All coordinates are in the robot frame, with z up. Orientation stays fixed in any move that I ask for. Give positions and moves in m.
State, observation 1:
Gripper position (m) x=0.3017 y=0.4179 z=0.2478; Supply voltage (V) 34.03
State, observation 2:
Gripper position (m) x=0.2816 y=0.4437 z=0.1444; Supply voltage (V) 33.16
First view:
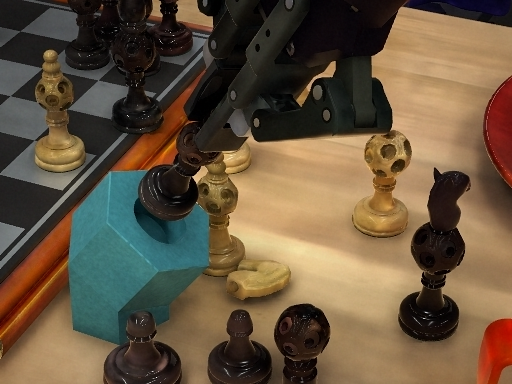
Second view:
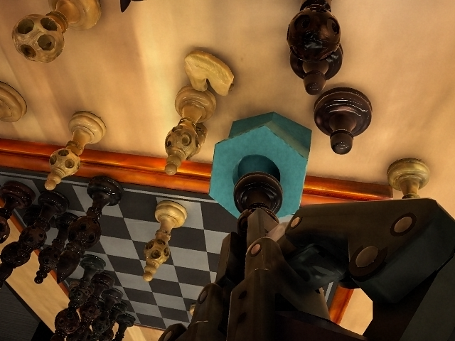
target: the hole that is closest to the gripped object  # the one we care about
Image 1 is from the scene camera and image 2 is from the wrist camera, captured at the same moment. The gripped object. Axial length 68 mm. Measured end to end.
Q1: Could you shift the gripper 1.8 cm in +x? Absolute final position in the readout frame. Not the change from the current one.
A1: x=0.2996 y=0.4437 z=0.1444

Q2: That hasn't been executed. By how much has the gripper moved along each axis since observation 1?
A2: x=-0.0201 y=0.0258 z=-0.1034

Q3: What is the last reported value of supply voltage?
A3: 33.16 V
